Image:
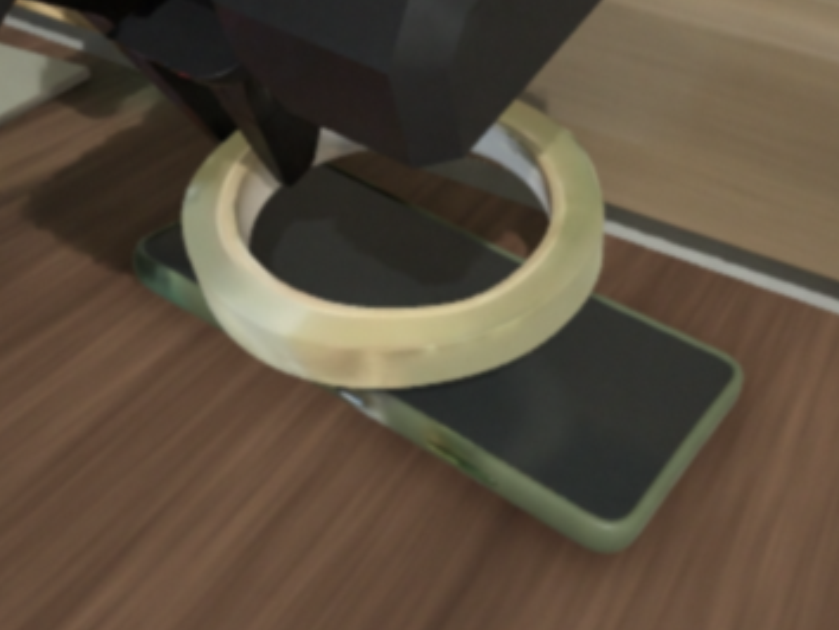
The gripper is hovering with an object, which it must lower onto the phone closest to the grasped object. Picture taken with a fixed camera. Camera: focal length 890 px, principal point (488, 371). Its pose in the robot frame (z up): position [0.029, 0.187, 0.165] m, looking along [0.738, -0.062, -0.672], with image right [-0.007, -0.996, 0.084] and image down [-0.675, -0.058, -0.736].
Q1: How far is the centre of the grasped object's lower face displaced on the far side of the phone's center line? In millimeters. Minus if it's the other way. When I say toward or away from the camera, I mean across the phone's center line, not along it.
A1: -4.0

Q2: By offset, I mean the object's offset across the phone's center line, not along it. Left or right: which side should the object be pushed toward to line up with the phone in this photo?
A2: right

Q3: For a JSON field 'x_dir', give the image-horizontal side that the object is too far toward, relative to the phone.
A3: left

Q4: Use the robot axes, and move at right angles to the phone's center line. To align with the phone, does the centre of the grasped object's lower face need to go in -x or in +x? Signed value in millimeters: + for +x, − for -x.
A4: 4.2

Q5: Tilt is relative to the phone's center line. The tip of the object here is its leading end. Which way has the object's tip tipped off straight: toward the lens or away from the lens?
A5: Away from the lens, by 9°.

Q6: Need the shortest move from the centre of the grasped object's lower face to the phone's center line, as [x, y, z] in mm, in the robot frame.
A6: [4.2, -7.6, 0.0]

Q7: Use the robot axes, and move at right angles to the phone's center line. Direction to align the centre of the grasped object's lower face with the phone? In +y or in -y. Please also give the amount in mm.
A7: -y, 7.6 mm

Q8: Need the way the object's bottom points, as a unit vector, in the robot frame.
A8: [0.16, -0.11, -0.98]

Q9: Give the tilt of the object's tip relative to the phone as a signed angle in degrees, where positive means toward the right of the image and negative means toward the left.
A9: +7°

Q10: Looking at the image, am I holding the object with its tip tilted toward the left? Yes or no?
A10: No

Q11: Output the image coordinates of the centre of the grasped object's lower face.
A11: (404, 237)

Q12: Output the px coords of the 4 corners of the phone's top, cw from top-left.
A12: (119, 247), (308, 150), (758, 360), (623, 541)

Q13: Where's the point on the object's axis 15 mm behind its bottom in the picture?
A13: (397, 192)

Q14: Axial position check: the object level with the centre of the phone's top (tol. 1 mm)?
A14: no

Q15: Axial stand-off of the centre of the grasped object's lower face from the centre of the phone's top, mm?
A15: 23.6 mm

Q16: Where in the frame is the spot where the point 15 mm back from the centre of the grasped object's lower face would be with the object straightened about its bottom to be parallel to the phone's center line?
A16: (405, 186)

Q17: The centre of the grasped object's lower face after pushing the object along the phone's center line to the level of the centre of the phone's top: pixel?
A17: (402, 309)

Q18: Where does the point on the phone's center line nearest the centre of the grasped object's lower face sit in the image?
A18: (434, 230)
